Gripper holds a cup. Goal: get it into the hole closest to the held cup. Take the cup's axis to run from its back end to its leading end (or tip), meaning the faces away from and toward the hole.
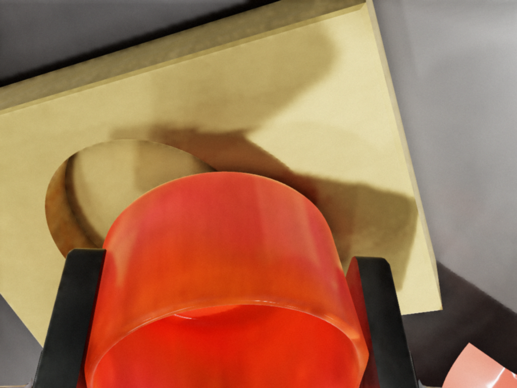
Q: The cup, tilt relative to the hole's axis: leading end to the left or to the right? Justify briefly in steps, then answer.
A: Leading end at x=218, y=251
30 mm back along its center line: x=227, y=369
If it were straight, that would be at x=186, y=358
The difference has a component of 42.9 px to the right
At about 5.32 px/mm, that's 42.9 / 5.32 = 8.1 mm
Its back end leans asin(8.1 / 30) = 16° that way, so its leading end points to the left
Answer: Left

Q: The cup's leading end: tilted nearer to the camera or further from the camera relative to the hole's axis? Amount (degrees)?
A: Nearer, 1 degree

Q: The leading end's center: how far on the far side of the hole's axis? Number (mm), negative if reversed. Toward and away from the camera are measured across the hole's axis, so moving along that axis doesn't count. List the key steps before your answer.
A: Leading end at x=218, y=251, hole at x=151, y=234
Gap along the axis ≈ 6.6 mm
Pushed straight in, it lands at x=224, y=233
Its miss has a component of 26.3 px nearer to the camera
Scale that way ≈ 3.13 px/mm
Offset = 26.3 / 3.13 = 8.4 mm
Answer: -8.4

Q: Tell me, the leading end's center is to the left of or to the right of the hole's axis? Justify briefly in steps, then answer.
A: Leading end at x=218, y=251, hole at x=151, y=234
Gap along the axis ≈ 6.6 mm
Pushed straight in, it lands at x=224, y=233
Its miss has a component of 68.3 px to the right
Scale that way ≈ 4.22 px/mm
Offset = 68.3 / 4.22 = 16.2 mm
Answer: Right

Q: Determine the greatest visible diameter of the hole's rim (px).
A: 222 px

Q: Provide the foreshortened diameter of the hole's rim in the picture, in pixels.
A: 161 px

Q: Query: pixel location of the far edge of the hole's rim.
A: x=128, y=302

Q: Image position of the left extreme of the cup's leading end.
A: x=108, y=234

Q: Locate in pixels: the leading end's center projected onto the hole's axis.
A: x=142, y=252
